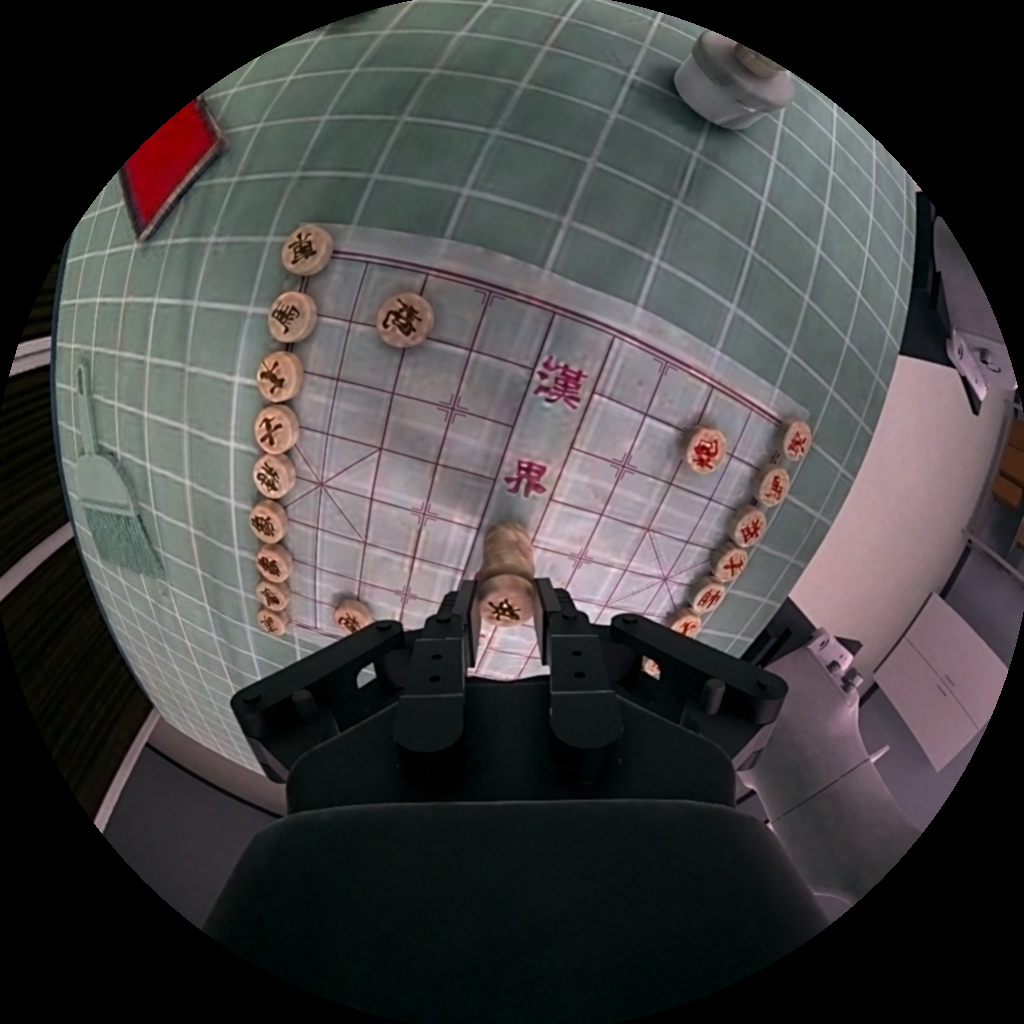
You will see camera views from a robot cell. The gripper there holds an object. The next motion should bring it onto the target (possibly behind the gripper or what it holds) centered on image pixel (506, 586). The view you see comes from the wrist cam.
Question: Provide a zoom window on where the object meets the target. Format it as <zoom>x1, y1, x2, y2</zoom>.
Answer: <zoom>460, 530, 570, 640</zoom>
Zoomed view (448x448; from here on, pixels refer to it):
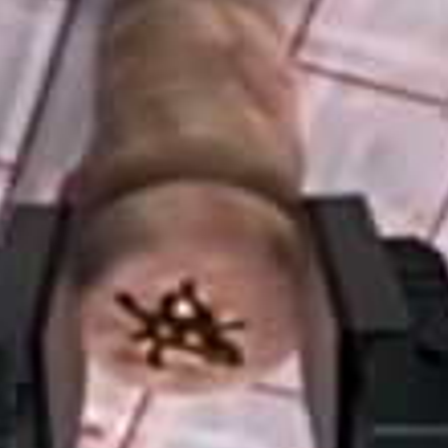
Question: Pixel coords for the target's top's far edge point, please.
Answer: (191, 316)
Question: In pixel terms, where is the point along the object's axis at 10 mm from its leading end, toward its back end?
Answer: (191, 328)
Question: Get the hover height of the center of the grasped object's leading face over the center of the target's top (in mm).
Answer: 2.1 mm
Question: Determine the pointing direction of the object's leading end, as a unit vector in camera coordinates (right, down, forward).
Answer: [-0.03, -0.55, 0.83]
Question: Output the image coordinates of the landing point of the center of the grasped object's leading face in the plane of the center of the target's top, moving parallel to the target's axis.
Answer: (189, 246)
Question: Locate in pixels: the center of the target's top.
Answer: (189, 230)
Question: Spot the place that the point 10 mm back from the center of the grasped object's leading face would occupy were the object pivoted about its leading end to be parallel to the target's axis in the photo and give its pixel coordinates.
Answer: (191, 318)
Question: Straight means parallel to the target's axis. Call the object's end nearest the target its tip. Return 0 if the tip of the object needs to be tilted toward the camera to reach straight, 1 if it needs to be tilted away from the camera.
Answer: 1
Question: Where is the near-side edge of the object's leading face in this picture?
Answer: (188, 175)
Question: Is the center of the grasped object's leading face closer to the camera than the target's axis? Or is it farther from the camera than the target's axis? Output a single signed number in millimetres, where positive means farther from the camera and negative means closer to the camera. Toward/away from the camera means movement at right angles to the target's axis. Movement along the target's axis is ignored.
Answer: 2.2
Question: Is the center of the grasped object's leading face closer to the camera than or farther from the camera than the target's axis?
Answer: farther
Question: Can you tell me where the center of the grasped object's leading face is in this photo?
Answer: (189, 258)
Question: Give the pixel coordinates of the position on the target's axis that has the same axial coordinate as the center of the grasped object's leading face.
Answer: (189, 242)
